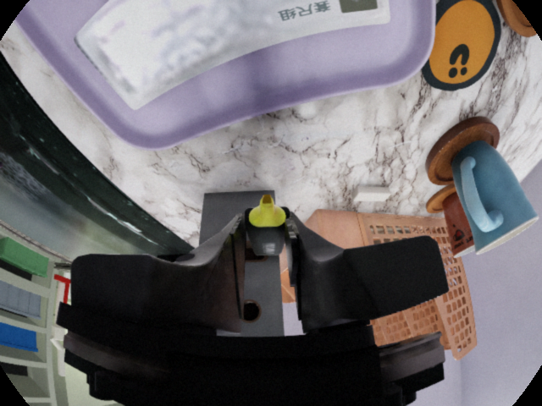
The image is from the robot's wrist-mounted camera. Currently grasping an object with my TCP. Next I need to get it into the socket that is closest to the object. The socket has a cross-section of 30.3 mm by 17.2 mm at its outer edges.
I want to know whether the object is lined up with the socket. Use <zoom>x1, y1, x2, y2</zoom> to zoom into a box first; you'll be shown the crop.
<zoom>230, 170, 350, 290</zoom>
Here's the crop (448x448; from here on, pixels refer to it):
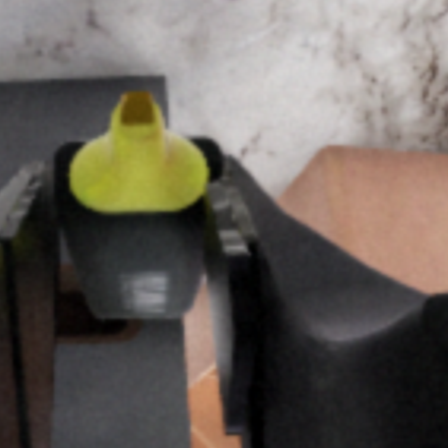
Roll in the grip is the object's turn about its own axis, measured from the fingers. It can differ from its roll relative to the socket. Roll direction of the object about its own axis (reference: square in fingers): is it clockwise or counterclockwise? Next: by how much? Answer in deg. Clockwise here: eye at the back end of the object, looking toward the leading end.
0°
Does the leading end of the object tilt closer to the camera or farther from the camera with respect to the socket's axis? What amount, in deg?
Farther, 3°
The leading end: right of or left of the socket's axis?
Right
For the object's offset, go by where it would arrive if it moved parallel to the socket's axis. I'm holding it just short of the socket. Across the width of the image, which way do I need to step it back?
To the left.
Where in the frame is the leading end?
(141, 295)
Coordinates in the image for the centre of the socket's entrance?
(65, 303)
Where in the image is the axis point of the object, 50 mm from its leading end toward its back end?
(139, 225)
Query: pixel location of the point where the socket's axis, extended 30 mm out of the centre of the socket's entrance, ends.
(52, 259)
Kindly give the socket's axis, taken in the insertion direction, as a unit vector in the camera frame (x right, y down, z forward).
[0.00, 0.51, 0.86]
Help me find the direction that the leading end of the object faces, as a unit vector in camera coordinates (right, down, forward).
[-0.01, 0.46, 0.89]
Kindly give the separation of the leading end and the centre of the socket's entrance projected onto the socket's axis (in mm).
0.3 mm
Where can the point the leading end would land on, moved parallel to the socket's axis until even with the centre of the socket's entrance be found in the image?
(141, 296)
